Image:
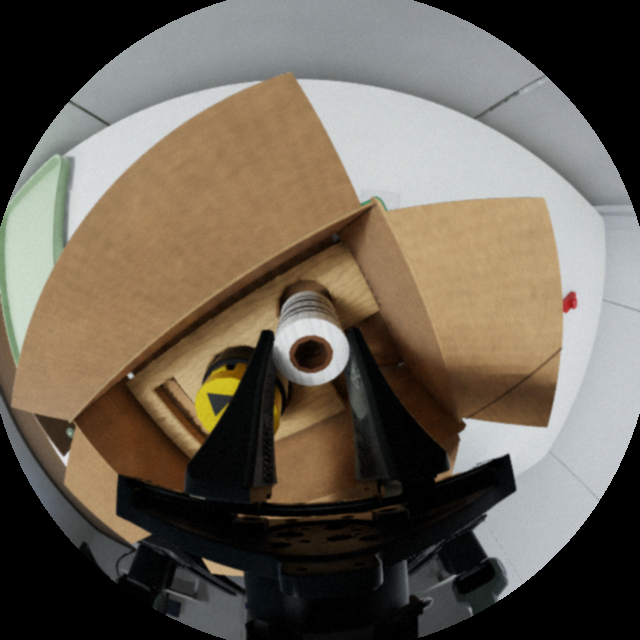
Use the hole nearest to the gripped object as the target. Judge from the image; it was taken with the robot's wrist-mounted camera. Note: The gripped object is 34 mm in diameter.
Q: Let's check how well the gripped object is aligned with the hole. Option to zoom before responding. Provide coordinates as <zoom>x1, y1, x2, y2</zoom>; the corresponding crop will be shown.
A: <zoom>220, 230, 360, 370</zoom>
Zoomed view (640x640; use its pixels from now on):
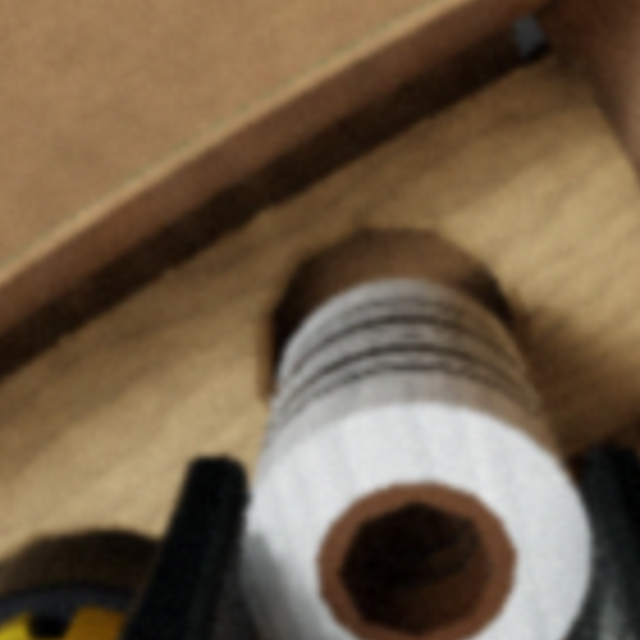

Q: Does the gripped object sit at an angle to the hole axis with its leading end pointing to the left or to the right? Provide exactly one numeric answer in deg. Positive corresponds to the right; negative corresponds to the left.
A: 0

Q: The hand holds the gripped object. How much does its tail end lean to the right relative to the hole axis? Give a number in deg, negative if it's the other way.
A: 0

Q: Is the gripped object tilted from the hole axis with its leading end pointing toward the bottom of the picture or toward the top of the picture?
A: Up

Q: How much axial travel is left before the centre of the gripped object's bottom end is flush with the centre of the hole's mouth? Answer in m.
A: Hard to tell from nearly end-on: about 0.0060 to 0.0220 m. A side view would help.

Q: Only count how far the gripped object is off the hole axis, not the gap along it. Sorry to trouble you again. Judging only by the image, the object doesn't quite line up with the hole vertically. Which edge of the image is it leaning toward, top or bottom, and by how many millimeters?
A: Bottom, 4.3 mm

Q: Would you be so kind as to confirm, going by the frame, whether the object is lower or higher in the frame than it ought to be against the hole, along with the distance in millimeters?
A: Lower, 4.3 mm

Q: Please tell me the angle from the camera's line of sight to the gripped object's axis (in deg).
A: 21

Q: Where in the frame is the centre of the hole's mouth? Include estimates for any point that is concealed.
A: (393, 356)

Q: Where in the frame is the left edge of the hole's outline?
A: (256, 359)

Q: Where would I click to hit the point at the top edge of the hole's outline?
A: (392, 218)

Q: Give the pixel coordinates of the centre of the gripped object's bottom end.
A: (402, 401)

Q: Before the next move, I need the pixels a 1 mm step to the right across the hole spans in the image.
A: 7.0

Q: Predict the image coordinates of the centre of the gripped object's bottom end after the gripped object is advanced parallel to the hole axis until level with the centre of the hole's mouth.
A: (400, 386)

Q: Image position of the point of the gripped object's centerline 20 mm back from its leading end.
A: (407, 461)

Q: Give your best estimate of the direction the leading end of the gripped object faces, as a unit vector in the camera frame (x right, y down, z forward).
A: [-0.08, -0.36, 0.93]

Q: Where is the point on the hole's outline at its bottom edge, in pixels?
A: (396, 487)
